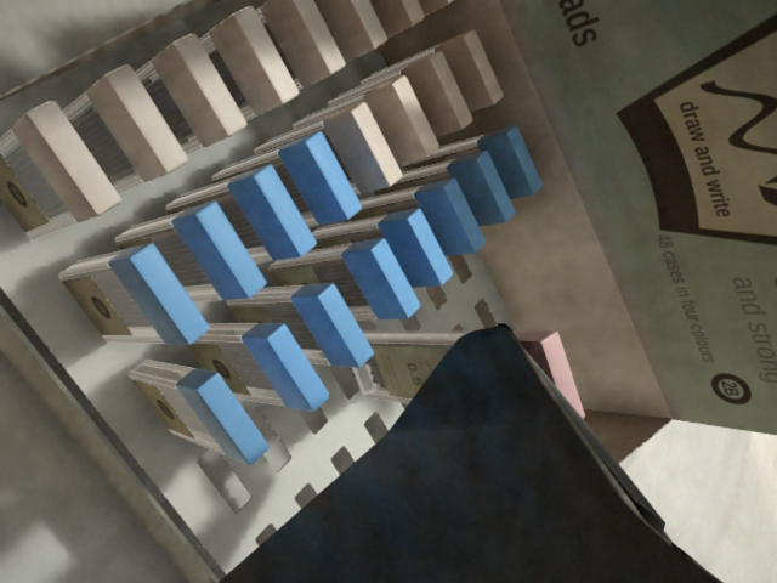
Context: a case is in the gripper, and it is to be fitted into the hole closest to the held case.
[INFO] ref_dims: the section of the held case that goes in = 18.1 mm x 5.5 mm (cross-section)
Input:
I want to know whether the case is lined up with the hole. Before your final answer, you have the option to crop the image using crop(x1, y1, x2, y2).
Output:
crop(290, 260, 510, 480)
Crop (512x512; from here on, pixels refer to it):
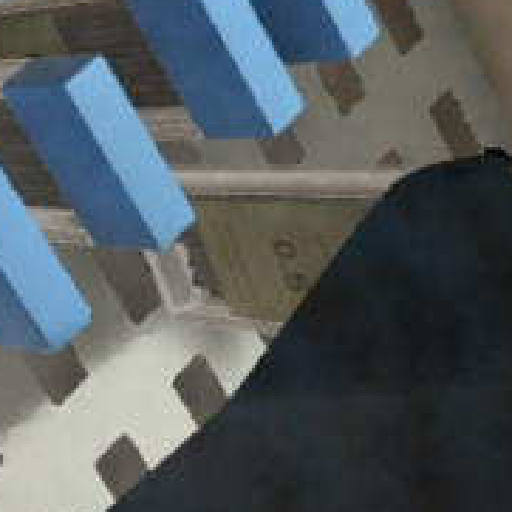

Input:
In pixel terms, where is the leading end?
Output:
[159, 243]

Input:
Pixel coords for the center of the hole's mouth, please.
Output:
[116, 254]

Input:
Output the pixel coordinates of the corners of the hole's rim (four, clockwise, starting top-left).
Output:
[62, 209], [96, 178], [168, 296], [136, 328]

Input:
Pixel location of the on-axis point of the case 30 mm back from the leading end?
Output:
[312, 254]

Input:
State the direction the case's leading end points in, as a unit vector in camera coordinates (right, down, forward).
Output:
[-0.56, 0.05, 0.83]

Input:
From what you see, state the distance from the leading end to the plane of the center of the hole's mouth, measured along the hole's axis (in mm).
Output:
2.6 mm

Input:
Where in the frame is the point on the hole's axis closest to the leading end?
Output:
[130, 255]

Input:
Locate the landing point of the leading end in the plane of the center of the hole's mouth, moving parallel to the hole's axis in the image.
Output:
[145, 242]

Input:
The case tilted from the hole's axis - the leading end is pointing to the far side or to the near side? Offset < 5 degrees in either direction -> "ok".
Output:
far side

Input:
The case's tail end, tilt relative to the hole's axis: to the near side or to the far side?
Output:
near side

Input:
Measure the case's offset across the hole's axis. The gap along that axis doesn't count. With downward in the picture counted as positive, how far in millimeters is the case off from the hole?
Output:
-1.7 mm

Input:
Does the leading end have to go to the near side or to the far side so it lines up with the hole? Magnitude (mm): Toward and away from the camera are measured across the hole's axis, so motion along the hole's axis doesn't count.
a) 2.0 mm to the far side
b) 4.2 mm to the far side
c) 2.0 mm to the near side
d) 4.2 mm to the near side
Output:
d

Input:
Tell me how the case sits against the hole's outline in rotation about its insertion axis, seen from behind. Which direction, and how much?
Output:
Clockwise, 13 degrees

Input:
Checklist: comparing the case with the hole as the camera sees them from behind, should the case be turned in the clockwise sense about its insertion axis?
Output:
No
